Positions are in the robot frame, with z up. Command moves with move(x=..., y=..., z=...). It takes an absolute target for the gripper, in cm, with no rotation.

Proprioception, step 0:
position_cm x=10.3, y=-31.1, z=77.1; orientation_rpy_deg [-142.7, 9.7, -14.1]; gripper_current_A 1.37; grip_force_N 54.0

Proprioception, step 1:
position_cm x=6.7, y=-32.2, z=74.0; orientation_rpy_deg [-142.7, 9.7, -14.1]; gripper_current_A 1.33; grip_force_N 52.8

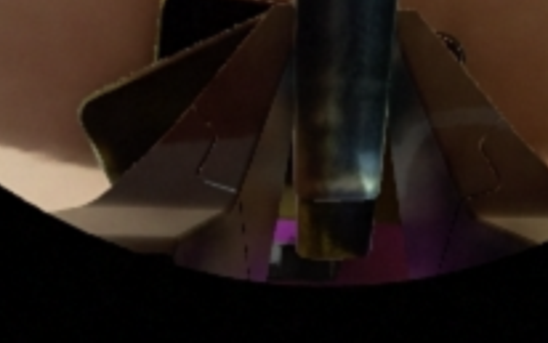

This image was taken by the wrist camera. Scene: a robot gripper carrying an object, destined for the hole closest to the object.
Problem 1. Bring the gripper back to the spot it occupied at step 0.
move(x=10.3, y=-31.1, z=77.1)

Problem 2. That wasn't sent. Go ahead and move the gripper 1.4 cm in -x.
move(x=5.3, y=-32.2, z=74.0)
